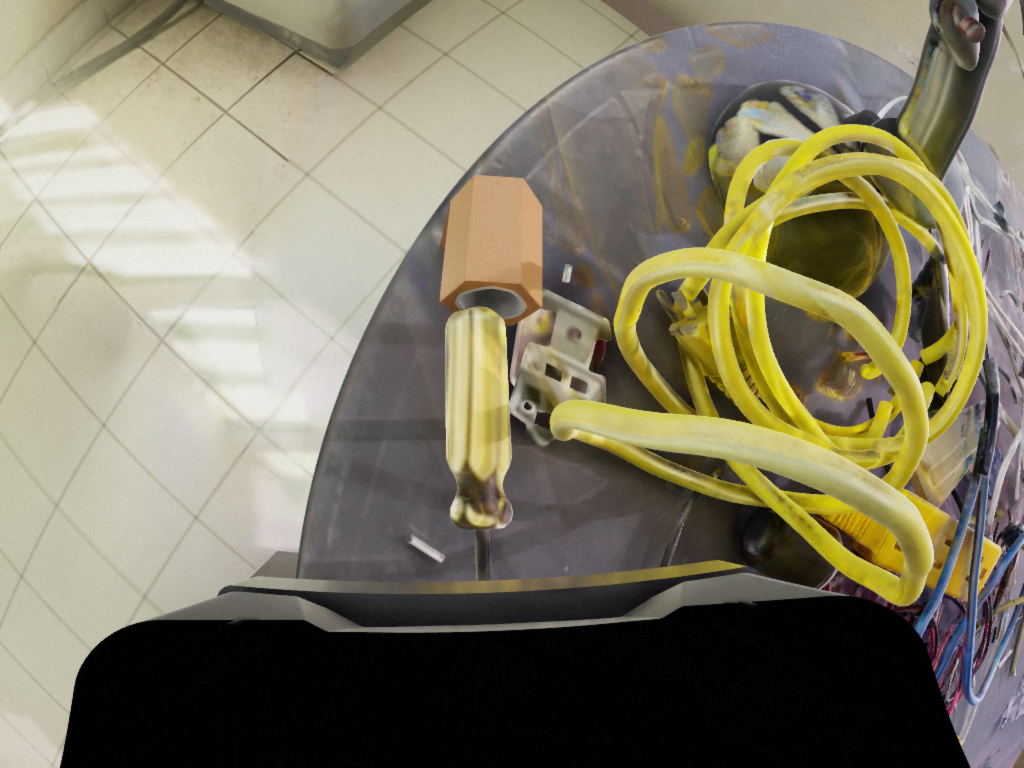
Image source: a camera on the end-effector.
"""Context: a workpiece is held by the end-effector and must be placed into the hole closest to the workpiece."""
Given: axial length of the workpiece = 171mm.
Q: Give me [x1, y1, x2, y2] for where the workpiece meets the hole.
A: [300, 210, 620, 530]
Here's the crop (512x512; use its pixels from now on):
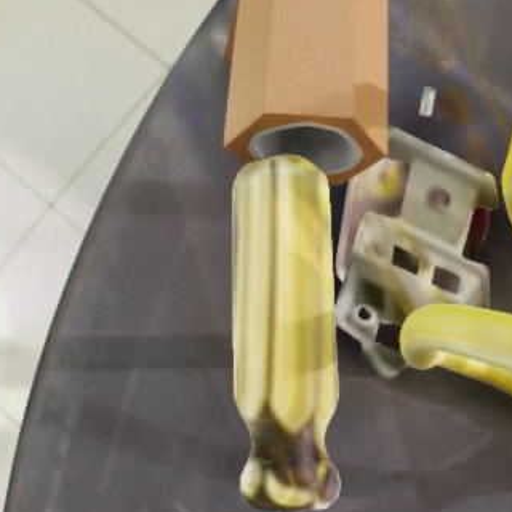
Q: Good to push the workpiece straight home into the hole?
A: Not yet. Swing the workpiece's back end 4° left, pivoting on its leading end. Move the workpiece 5 mm right. Then slide it straight in.
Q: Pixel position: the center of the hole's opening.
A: (305, 151)
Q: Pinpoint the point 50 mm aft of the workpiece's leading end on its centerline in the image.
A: (287, 424)
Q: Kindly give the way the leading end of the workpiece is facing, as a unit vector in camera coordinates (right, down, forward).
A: [-0.05, -0.95, 0.32]
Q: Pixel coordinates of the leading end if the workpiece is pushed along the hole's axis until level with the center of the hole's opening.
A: (281, 150)
